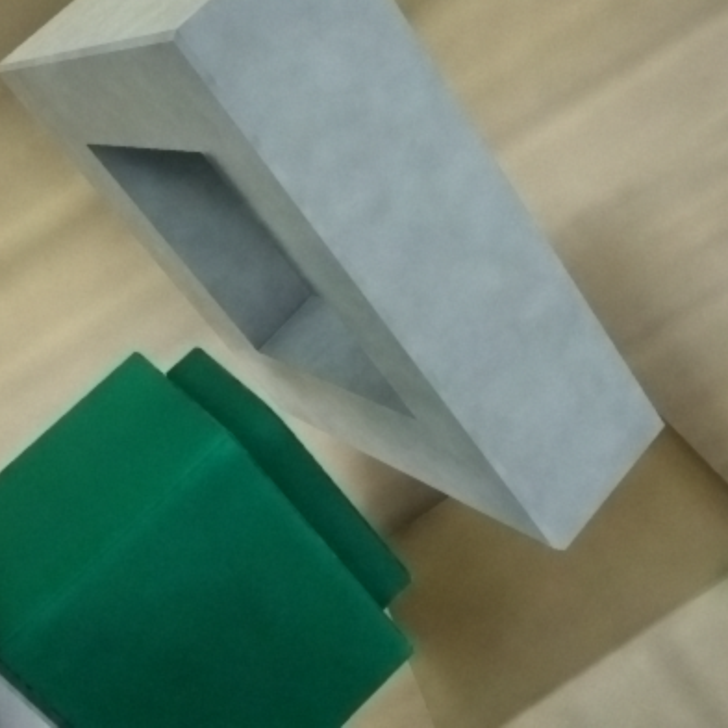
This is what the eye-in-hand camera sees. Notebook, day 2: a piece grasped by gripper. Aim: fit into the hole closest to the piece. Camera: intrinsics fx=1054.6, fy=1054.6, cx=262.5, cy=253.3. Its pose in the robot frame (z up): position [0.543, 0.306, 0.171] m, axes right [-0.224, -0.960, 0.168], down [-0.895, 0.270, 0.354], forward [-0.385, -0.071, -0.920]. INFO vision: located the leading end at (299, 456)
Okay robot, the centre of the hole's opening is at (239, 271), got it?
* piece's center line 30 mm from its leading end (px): (86, 654)
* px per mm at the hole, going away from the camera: 2.4
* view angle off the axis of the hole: 76 degrees
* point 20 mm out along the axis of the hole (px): (106, 403)
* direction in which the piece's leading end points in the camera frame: [0.74, -0.65, 0.16]
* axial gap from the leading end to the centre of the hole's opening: 9 mm
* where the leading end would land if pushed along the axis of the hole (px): (356, 394)

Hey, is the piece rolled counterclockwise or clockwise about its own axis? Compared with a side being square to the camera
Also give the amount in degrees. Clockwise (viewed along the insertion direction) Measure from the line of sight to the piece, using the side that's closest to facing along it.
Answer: clockwise, 30 degrees

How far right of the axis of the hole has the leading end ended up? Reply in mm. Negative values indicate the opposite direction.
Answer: 19

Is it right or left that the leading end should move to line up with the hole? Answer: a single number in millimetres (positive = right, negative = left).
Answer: -19

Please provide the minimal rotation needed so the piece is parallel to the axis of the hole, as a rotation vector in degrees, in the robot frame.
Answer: [7, 2, 1]

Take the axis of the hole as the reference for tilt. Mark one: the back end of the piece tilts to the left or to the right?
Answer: left

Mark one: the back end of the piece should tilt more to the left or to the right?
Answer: right

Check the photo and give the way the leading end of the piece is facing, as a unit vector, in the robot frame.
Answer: [0.36, -0.90, -0.26]

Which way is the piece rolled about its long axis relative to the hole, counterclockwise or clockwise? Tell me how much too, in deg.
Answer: counterclockwise, 2 degrees

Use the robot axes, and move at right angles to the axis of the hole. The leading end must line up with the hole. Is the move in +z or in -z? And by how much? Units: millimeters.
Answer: -z, 6 mm

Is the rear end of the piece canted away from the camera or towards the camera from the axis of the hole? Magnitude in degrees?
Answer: away, 6 degrees

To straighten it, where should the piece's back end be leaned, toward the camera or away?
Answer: It should be leaned toward the camera.

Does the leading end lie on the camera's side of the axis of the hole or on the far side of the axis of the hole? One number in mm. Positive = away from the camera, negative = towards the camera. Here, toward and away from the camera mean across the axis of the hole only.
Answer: 3
